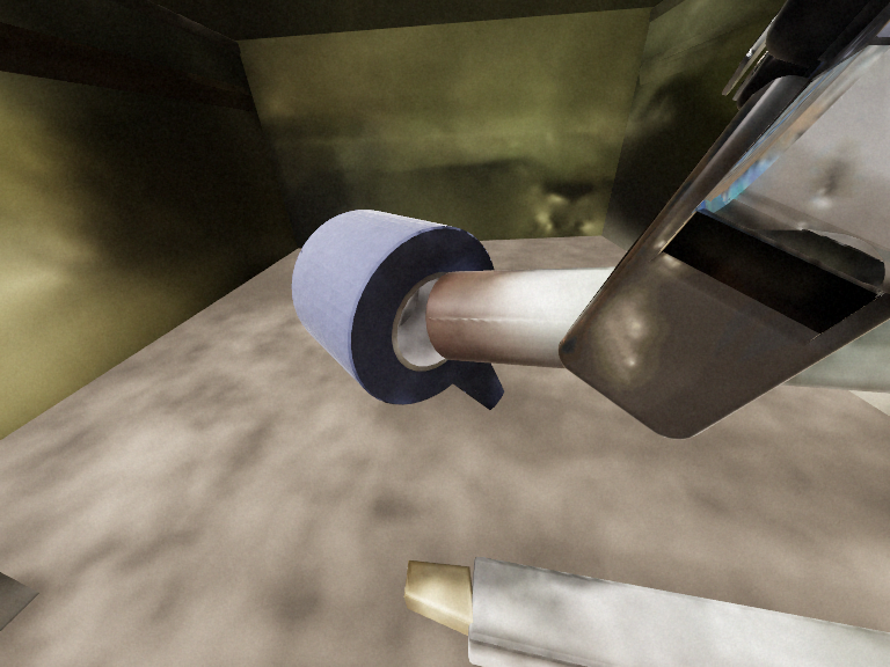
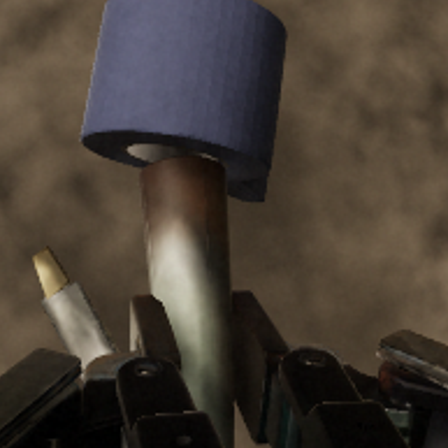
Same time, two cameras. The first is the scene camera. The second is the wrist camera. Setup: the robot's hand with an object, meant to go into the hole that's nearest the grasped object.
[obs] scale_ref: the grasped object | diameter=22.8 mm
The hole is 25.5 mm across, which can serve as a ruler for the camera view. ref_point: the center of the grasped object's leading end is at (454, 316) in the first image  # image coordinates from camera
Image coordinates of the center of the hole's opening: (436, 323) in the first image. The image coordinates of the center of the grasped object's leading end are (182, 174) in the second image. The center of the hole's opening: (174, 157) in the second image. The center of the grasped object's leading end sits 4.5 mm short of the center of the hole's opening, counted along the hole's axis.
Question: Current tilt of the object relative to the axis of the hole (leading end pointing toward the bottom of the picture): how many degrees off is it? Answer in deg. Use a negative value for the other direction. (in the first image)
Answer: 19
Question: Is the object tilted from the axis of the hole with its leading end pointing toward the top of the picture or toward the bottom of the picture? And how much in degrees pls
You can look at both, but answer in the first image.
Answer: 19° down
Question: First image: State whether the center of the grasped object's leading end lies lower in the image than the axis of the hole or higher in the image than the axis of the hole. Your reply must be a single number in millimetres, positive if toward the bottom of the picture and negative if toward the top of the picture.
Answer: -4.0
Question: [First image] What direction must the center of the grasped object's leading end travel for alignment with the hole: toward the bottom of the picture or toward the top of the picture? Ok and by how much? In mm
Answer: 4.0 mm down
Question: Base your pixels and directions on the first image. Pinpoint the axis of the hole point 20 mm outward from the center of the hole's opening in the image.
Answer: (493, 354)
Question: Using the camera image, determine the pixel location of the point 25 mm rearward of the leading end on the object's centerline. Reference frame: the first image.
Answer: (549, 319)
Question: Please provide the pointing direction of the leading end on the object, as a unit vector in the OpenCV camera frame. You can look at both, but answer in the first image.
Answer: [-0.77, -0.06, 0.64]
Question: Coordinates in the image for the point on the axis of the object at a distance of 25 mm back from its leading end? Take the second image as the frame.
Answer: (189, 268)
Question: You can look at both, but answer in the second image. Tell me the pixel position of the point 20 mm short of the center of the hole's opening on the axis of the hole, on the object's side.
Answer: (162, 233)
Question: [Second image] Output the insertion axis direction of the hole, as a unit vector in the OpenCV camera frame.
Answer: [0.18, -0.98, 0.06]
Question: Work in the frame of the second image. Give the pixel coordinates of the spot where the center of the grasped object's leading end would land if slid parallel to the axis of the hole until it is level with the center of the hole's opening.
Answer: (184, 157)
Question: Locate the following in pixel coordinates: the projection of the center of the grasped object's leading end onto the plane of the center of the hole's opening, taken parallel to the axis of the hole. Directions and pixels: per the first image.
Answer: (443, 310)
